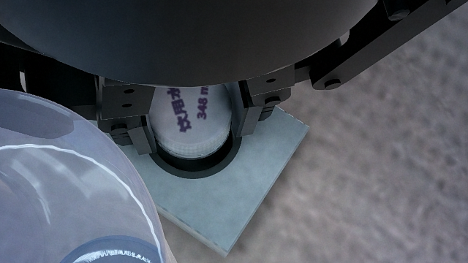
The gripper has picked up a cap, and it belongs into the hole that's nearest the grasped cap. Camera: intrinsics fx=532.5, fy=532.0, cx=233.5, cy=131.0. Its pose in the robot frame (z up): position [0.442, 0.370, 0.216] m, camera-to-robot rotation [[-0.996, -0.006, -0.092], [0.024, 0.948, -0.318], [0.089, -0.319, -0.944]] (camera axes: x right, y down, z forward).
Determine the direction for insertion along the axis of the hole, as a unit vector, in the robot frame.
[0.00, 0.00, -1.00]
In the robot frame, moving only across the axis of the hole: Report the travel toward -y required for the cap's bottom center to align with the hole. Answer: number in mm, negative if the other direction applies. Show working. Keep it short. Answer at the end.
Move to the right ≈ 0.9 mm, along [-1.00, 0.04, 0.00]
Move away from the viewer ≈ -2.9 mm, along [-0.04, -1.00, 0.00]
y: 0.9 × 0.04 + -2.9 × -1.0 = 2.9 mm
Answer: -2.9
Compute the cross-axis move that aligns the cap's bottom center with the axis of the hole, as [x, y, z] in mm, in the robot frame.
[-0.8, 2.9, 0.0]
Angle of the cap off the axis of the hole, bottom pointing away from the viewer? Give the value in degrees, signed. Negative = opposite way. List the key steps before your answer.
Bottom at (191, 120)
10 mm back along its center line: (191, 113)
If it were straight, that would be at (191, 110)
The difference has a component of 2.4 px toward the viewer
At about 2.53 px/mm, that's 2.4 / 2.53 = 0.9 mm
Its upper end leans asin(0.9 / 10) = 5° that way, so its bottom points away from the viewer
Answer: +5
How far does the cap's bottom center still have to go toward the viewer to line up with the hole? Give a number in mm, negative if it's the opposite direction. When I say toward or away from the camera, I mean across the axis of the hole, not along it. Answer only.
+2.9
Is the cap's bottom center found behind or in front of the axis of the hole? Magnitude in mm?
behind, 2.9 mm
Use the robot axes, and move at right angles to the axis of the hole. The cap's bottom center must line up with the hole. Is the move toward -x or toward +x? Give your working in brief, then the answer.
Move to the right ≈ 0.9 mm, along [-1.00, 0.04, 0.00]
Move away from the viewer ≈ -2.9 mm, along [-0.04, -1.00, 0.00]
x: 0.9 × -1.0 + -2.9 × -0.04 = -0.8 mm
Answer: -x
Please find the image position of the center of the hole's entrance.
(192, 130)
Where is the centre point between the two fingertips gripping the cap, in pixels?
(191, 115)
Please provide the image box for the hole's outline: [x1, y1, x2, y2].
[150, 91, 235, 171]
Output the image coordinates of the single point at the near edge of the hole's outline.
(191, 171)
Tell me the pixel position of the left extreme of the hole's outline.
(150, 128)
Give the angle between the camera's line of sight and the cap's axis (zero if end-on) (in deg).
14°
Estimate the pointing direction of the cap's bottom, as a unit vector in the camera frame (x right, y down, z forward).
[-0.08, 0.23, 0.97]
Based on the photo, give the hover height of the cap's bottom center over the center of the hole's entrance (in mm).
3.9 mm
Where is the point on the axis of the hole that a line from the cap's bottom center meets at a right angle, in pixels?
(193, 127)
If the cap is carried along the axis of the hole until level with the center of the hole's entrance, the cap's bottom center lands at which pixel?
(191, 123)
